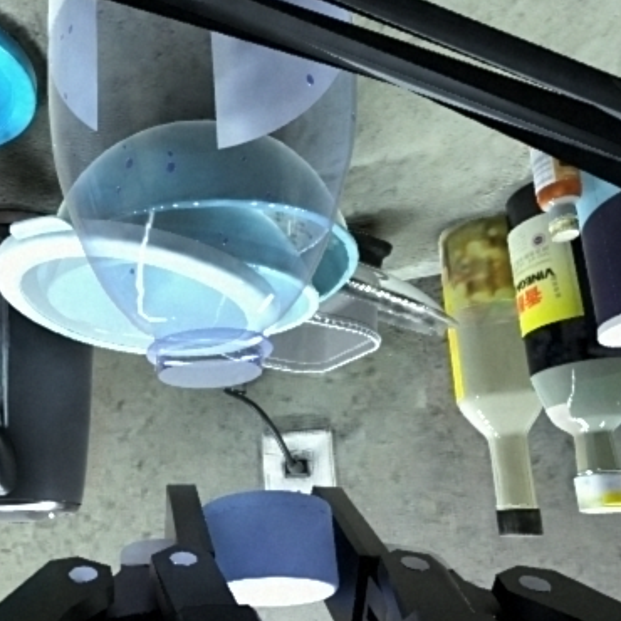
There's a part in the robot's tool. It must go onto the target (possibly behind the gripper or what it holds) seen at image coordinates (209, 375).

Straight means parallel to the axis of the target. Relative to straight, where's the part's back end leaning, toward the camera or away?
It's leaning toward the camera.

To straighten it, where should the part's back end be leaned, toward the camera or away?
It should be leaned away from the camera.

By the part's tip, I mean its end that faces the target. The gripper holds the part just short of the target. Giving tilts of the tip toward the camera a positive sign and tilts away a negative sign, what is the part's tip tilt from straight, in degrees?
-14.7°

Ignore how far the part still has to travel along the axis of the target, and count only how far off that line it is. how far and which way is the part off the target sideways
11 mm right

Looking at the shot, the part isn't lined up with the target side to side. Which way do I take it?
Left
